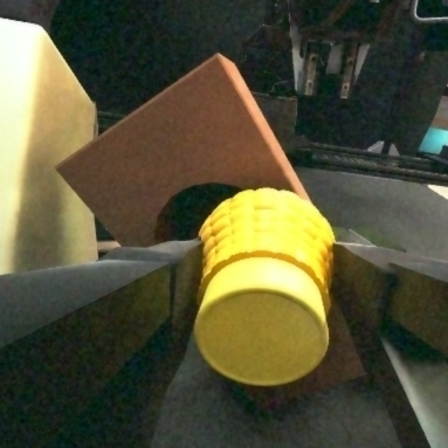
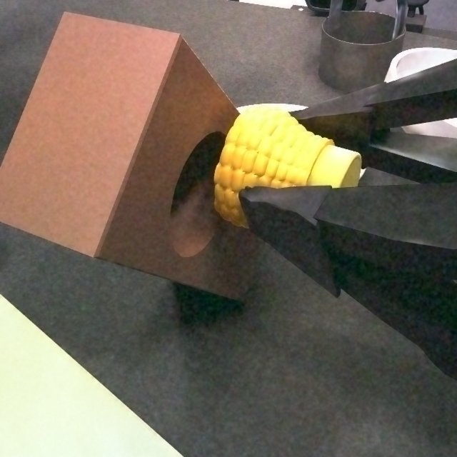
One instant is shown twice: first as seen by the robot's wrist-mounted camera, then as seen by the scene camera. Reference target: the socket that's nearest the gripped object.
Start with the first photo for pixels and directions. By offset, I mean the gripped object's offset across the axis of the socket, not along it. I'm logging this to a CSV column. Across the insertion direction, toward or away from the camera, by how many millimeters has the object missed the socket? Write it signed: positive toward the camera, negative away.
5

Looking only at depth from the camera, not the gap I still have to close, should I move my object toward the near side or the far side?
Toward the far side.

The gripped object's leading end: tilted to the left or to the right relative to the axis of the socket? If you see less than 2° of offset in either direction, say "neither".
neither
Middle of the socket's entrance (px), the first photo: [217, 244]
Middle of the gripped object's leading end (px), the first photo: [266, 246]
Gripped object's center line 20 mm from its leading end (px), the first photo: [263, 288]
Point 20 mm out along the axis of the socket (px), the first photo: [204, 280]
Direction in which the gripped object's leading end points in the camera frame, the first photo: [0.06, -0.40, 0.91]
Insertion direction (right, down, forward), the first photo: [0.04, -0.39, 0.92]
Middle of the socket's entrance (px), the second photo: [204, 195]
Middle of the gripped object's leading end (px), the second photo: [241, 162]
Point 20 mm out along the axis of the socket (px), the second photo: [262, 213]
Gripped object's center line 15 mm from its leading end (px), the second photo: [283, 175]
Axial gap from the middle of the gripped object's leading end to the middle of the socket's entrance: 5 mm
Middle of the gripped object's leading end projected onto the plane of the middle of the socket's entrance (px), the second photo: [227, 158]
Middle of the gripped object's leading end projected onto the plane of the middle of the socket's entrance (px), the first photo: [266, 238]

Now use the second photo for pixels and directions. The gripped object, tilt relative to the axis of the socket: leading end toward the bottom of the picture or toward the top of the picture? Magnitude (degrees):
1° up

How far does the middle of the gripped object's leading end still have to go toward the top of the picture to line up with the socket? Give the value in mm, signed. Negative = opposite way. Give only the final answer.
-13
